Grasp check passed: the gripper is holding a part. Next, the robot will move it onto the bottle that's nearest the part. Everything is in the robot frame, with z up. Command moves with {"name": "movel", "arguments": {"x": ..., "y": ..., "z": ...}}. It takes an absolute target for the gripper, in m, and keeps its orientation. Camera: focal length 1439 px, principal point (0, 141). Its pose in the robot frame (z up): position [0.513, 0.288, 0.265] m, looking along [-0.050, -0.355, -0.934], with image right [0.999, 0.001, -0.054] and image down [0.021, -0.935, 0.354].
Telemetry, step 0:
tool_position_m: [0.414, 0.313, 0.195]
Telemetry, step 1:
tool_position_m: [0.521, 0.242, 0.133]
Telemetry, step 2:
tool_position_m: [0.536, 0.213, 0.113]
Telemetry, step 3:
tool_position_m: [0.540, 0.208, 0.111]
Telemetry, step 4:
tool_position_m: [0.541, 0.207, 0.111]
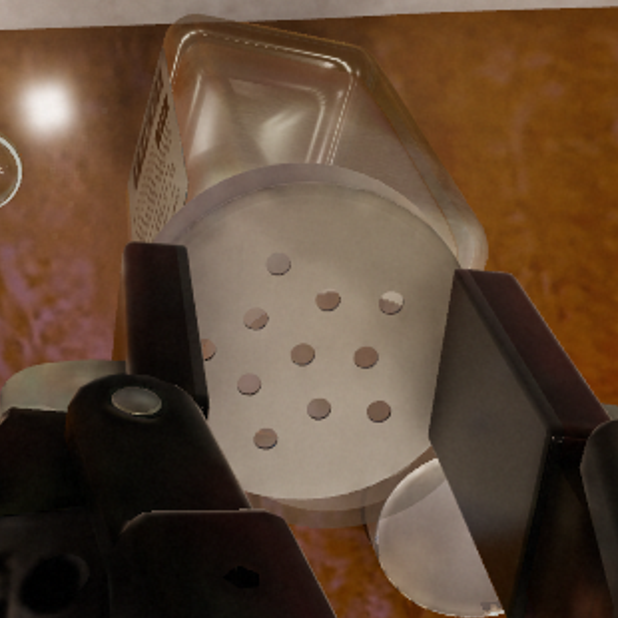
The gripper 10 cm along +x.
{"name": "movel", "arguments": {"x": 0.641, "y": 0.207, "z": 0.111}}

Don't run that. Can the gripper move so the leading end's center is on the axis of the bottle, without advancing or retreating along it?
{"name": "movel", "arguments": {"x": 0.547, "y": 0.193, "z": 0.111}}
